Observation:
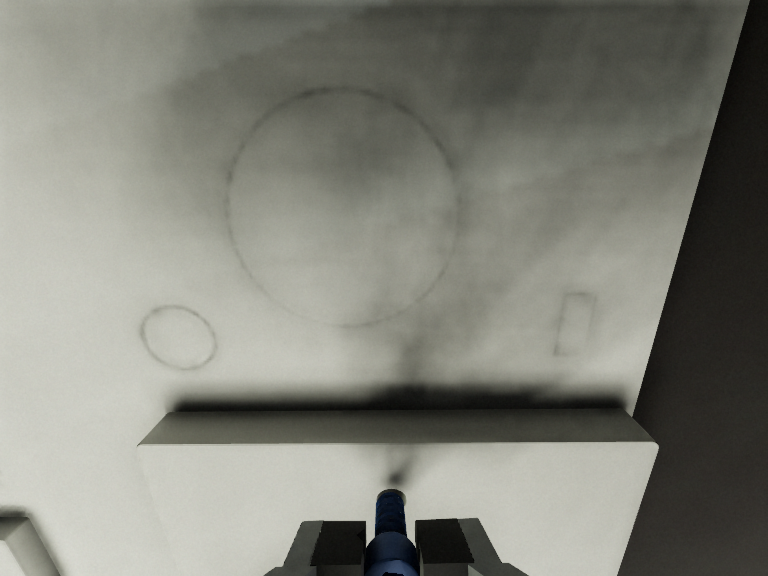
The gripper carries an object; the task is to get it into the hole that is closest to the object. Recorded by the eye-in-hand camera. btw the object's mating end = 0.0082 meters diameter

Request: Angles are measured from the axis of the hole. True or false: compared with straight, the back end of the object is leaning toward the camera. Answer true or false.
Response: true
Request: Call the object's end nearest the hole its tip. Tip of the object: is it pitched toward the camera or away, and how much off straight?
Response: Away, 23°
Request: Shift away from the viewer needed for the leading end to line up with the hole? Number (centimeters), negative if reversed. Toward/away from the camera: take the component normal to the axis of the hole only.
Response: +0.40
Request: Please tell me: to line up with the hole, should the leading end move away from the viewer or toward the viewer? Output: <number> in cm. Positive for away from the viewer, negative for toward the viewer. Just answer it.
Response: +0.40
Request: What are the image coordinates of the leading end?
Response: [389, 505]
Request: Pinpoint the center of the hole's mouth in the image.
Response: [391, 500]
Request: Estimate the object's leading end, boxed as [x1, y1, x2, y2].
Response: [375, 490, 403, 520]
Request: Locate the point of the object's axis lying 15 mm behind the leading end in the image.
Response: [390, 543]
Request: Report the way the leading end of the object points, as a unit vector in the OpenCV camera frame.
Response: [0.01, 0.06, 1.00]
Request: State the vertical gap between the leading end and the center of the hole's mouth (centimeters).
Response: 0.45
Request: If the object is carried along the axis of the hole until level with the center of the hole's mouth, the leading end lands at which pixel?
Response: [389, 491]
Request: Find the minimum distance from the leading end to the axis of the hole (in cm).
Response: 0.41
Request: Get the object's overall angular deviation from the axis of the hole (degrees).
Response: 23
